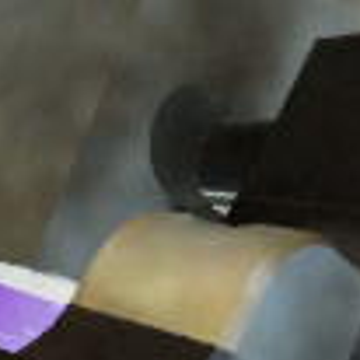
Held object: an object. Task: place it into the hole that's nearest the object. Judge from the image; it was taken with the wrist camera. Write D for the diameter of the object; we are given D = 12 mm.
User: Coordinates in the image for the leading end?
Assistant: [230, 165]
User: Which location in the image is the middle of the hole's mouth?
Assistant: [195, 145]
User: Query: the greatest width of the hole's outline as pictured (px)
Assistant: 120 px
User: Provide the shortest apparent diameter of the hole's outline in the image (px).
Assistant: 87 px
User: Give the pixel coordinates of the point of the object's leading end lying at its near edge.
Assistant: [195, 165]
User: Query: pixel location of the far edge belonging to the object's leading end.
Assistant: [262, 166]
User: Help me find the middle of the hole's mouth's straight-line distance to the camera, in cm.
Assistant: 10.0 cm
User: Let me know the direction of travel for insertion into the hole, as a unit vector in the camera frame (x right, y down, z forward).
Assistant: [-0.81, -0.03, 0.58]
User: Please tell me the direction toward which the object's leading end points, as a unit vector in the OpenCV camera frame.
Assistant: [-0.81, -0.03, 0.59]
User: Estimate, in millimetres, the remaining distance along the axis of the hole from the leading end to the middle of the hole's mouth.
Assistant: 10 mm
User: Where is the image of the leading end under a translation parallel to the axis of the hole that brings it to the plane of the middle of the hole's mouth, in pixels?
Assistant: [173, 163]
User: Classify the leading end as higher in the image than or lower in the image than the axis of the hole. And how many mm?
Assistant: lower, 3 mm
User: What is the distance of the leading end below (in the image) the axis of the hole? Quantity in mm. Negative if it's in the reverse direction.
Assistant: 3
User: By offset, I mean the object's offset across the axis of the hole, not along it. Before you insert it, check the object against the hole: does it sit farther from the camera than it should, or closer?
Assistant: Closer
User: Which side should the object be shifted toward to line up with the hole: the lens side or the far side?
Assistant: the far side
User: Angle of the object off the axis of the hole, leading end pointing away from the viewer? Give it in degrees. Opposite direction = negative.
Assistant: 1
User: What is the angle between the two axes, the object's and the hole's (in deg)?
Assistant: 1°
